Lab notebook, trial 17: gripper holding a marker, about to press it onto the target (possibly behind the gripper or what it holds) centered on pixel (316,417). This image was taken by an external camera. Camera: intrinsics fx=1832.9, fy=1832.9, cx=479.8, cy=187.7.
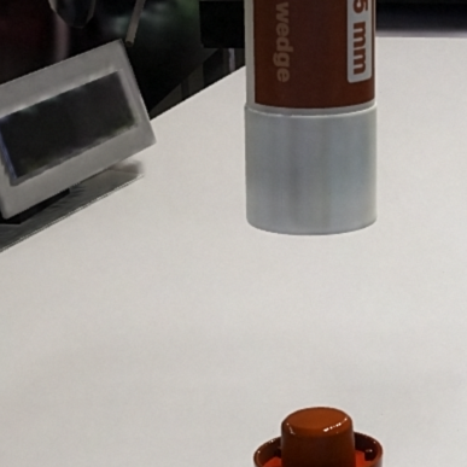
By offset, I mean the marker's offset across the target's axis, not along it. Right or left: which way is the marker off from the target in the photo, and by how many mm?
Right, 0.6 mm
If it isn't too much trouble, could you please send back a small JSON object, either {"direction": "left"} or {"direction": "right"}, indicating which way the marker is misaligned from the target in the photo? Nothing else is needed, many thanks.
{"direction": "right"}
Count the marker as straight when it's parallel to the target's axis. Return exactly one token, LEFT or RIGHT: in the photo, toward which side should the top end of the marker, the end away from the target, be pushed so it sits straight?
LEFT
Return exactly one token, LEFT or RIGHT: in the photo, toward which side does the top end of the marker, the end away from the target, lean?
RIGHT
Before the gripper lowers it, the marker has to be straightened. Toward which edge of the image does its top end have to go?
Left
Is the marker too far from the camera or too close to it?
Too close to the camera, by 3.7 mm.
